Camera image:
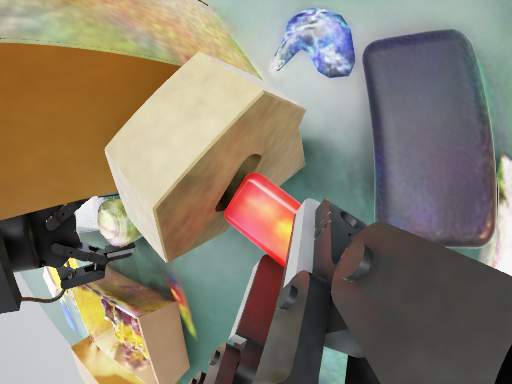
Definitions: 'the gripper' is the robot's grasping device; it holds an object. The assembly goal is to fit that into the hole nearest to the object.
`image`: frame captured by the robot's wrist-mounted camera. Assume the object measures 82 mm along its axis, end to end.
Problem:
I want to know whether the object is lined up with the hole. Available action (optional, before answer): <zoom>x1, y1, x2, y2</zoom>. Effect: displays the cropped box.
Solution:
<zoom>190, 130, 330, 270</zoom>
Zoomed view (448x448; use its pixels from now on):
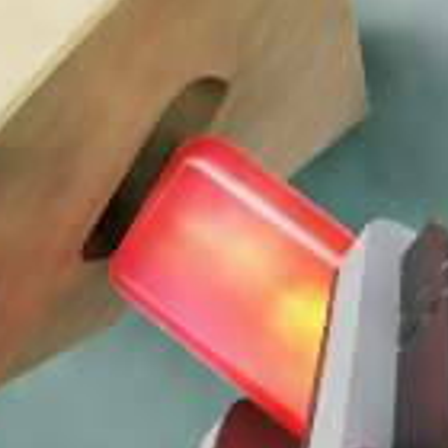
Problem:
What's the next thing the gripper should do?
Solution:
Swing the object's rear end 3 degrees down in the image, pivoting on its leading end. Shift the object 0.0028 m up in the image. Then push it straight in.
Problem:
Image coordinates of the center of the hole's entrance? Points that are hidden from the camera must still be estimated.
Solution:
(153, 174)
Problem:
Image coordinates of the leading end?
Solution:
(150, 201)
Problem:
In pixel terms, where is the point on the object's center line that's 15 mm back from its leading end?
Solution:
(246, 278)
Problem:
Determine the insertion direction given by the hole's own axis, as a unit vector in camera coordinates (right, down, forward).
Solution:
[-0.73, -0.63, 0.25]
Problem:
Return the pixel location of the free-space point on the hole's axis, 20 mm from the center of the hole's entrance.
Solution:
(275, 280)
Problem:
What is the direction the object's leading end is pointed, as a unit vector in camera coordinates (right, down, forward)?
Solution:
[-0.77, -0.60, 0.23]
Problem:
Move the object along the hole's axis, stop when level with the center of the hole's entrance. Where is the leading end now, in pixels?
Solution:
(137, 190)
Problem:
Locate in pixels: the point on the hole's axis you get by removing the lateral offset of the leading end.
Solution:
(166, 185)
